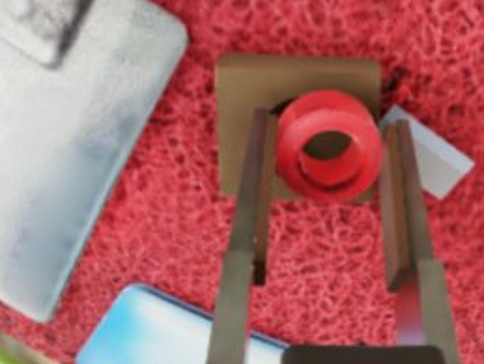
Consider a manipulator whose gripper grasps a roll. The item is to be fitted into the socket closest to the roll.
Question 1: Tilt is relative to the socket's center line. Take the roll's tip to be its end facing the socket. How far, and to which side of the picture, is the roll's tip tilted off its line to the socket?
5° to the left
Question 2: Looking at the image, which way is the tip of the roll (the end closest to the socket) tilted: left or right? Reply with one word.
left
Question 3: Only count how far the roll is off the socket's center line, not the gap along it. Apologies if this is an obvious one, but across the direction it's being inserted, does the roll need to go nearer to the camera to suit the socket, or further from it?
further
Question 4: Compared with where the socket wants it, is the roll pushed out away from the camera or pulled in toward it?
Pulled in
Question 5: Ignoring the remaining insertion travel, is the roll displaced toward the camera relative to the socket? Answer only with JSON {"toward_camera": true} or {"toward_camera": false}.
{"toward_camera": true}
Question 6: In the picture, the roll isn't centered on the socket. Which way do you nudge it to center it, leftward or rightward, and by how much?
Leftward, 6 mm
